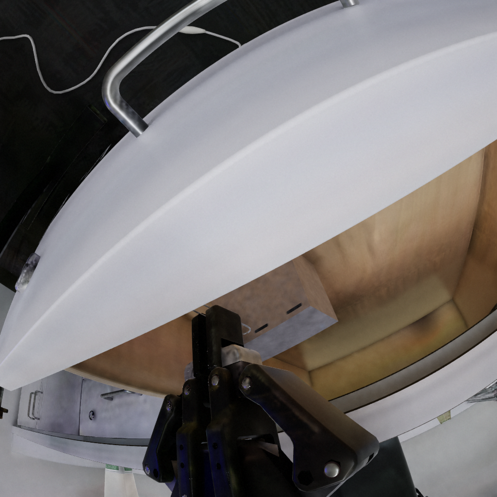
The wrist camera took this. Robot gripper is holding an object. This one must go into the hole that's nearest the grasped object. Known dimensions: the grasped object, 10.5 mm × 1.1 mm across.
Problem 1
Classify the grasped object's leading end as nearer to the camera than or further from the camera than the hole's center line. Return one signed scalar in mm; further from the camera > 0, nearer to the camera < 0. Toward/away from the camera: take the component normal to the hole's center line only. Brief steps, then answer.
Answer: Leading end at [248, 332], hole at [261, 328]
Gap along the axis ≈ 9.9 mm
Pushed straight in, it lands at [258, 335]
Its miss has a component of 0.4 px further from the camera
Scale that way ≈ 1.08 px/mm
Offset = 0.4 / 1.08 = 0.4 mm
=> 0.4

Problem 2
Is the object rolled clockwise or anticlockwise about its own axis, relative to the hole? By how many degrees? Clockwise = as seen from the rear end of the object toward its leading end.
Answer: 0°

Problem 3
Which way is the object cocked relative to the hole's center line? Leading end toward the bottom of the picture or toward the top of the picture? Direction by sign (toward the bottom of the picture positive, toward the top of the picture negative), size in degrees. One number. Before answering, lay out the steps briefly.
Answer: Leading end at [248, 332]
30 mm back along its center line: [213, 316]
If it were straight, that would be at [213, 320]
The difference has a component of 4.5 px toward the top of the picture
At about 1.69 px/mm, that's 4.5 / 1.69 = 2.7 mm
Its rear end leans asin(2.7 / 30) = 5° that way, so its leading end points toward the bottom of the picture
=> 5

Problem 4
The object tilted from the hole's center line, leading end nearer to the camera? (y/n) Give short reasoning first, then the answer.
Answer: Leading end at [248, 332]
30 mm back along its center line: [213, 316]
If it were straight, that would be at [213, 320]
The difference has a component of 1.9 px further from the camera
At about 1.03 px/mm, that's 1.9 / 1.03 = 1.8 mm
Its rear end leans asin(1.8 / 30) = 3° that way, so its leading end points nearer to the camera
=> yes

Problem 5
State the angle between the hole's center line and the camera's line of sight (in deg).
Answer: 42°

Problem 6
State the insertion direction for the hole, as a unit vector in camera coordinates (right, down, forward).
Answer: [0.67, 0.44, 0.60]

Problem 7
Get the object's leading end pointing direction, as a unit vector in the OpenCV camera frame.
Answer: [0.68, 0.52, 0.52]
